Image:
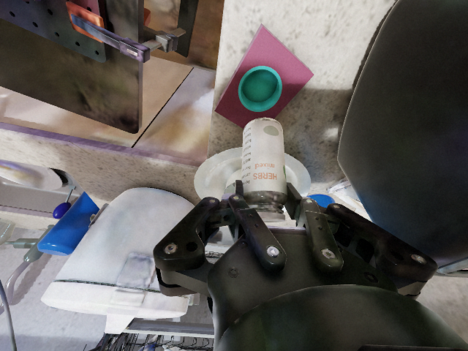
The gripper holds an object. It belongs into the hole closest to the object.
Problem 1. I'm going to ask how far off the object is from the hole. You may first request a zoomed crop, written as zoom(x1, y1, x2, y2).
zoom(150, 0, 390, 240)
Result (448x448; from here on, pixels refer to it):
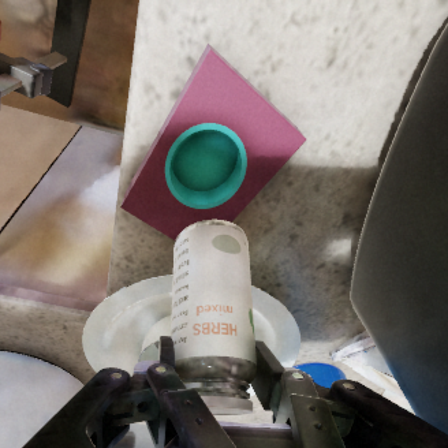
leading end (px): [210, 241]
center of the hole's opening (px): [205, 170]
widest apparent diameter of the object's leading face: 69 px
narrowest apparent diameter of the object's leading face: 43 px
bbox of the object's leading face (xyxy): [176, 217, 245, 260]
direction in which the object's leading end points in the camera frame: [0.05, -0.93, 0.36]
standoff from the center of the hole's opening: 39.9 mm
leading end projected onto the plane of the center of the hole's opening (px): [207, 211]
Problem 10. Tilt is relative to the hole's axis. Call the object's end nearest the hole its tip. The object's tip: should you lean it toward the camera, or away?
away
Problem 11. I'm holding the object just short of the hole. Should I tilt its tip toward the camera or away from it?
Away from the camera.
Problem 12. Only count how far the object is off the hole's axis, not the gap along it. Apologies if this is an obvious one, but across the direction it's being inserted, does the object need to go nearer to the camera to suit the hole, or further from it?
nearer
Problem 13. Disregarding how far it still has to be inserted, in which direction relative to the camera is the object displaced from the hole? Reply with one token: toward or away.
away
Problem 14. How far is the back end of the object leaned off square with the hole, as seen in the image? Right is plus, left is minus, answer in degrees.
-3°
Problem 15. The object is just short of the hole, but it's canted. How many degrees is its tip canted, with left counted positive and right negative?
-3°
